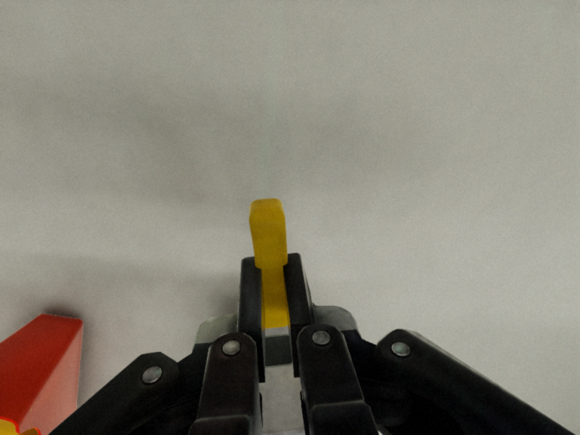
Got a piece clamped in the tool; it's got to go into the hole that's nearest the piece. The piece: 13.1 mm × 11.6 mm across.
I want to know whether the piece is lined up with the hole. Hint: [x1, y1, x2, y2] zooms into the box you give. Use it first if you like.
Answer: [140, 185, 390, 435]
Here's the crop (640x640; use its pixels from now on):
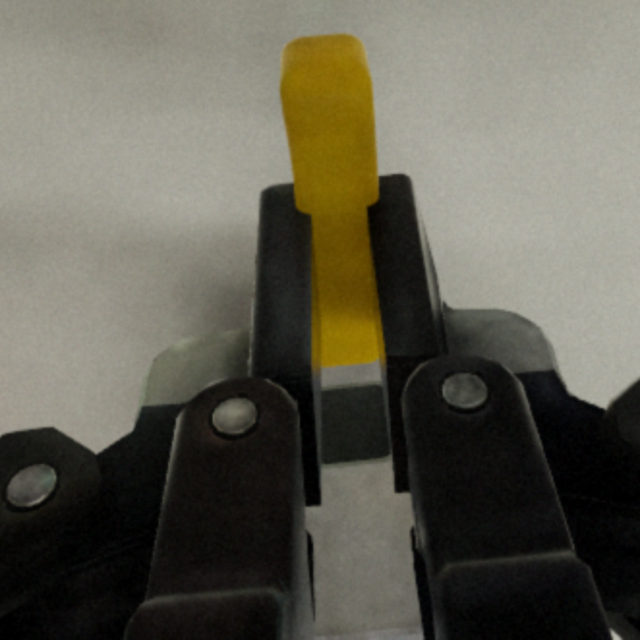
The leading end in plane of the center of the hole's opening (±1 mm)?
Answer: no
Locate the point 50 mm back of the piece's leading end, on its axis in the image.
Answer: [322, 66]
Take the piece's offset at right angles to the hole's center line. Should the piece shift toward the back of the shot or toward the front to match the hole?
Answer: Toward the back
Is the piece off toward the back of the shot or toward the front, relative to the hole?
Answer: Toward the front
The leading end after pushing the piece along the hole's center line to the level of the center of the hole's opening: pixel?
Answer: [354, 452]
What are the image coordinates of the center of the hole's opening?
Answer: [351, 422]
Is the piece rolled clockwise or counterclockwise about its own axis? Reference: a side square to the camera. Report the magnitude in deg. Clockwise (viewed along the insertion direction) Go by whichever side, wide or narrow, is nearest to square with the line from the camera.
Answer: clockwise, 2°
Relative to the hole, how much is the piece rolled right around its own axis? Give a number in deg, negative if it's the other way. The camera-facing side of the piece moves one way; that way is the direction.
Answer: -2
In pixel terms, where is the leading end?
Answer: [347, 342]
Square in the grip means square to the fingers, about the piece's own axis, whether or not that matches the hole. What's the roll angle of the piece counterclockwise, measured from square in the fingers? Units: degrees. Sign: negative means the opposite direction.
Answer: -2
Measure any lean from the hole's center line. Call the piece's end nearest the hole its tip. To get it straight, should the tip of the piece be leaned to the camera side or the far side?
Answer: Lean it 3° to the camera side.
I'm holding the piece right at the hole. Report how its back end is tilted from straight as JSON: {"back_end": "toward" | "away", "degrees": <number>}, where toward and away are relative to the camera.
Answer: {"back_end": "toward", "degrees": 3}
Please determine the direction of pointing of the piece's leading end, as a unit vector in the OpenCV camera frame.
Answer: [0.04, 0.84, 0.54]
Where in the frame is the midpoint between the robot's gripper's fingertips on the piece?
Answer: [338, 236]
